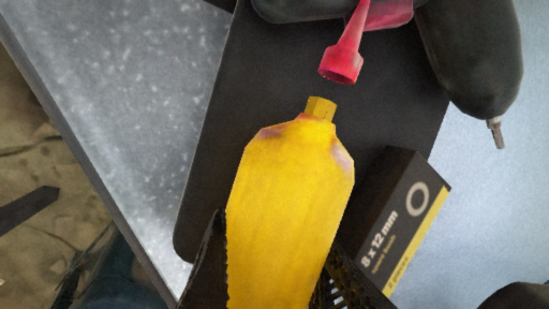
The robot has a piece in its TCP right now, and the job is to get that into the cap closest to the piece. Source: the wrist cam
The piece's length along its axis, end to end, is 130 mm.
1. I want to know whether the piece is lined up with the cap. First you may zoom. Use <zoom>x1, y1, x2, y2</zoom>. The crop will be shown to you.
<zoom>260, 40, 410, 190</zoom>
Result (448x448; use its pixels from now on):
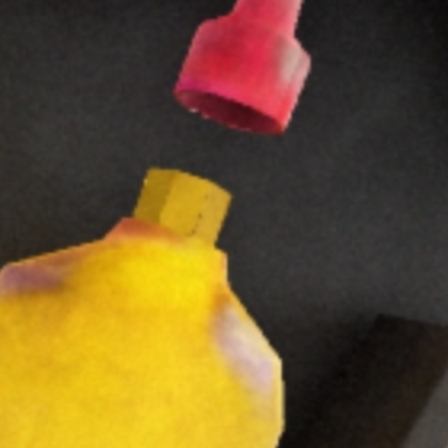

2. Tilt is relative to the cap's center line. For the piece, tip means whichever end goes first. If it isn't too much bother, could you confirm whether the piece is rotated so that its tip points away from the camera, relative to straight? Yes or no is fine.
Yes

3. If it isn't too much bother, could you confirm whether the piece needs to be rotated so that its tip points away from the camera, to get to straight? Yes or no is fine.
No

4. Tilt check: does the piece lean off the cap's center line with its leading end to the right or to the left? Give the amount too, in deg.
left, 3.0°

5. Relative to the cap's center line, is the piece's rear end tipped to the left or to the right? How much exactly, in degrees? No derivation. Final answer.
right, 3.0°

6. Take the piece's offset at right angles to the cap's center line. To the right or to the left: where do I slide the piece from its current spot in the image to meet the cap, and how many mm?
To the right, 1.6 mm

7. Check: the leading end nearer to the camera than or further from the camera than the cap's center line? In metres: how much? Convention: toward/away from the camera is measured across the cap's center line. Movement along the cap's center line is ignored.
Unclear from this view: probably between 0.0070 m nearer and 0.0030 m further. A closer look or another angle would help.
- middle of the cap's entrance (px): [228, 111]
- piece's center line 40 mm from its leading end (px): [110, 406]
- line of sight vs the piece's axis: 76.3°
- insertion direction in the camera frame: [0.36, -0.92, -0.15]
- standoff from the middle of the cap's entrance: 0.0140 m
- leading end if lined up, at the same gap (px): [196, 190]
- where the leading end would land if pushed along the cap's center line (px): [220, 106]
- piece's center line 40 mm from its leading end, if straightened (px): [100, 399]
